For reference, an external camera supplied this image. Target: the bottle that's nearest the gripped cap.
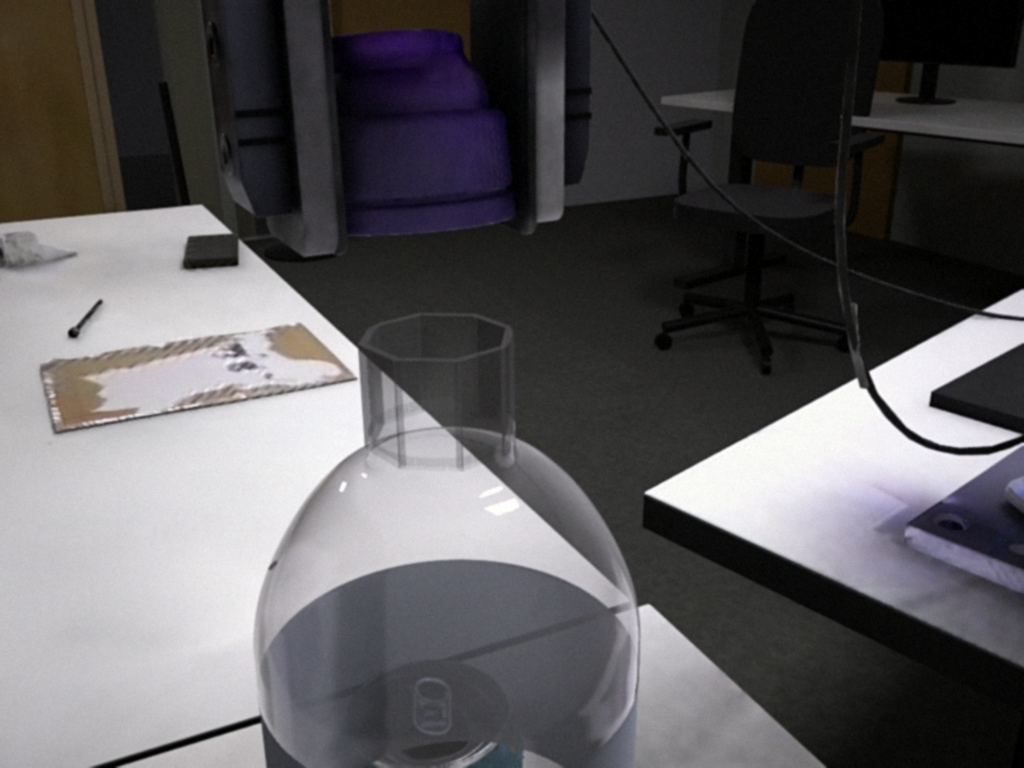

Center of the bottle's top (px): x=436, y=335
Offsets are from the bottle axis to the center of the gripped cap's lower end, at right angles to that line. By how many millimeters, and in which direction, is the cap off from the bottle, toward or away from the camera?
1 mm toward the camera
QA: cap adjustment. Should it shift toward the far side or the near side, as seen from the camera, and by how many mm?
Far side, 1 mm
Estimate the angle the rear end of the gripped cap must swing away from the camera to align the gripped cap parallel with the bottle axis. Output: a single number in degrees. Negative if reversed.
-7
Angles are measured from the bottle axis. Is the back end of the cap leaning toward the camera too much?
No
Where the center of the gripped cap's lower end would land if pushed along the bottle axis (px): x=420, y=338
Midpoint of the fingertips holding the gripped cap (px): x=415, y=231
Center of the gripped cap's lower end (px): x=415, y=223
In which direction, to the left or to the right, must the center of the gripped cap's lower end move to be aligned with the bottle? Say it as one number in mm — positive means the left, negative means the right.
-3
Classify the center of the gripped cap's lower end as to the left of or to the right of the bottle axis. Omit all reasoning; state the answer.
Left
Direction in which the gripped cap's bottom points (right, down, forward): [0.07, 0.96, 0.26]
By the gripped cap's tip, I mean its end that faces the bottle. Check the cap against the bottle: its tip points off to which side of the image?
Right
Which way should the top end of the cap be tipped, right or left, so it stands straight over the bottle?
It should be tipped right.
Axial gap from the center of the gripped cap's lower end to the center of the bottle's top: 19 mm
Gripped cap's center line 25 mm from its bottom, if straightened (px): x=408, y=59
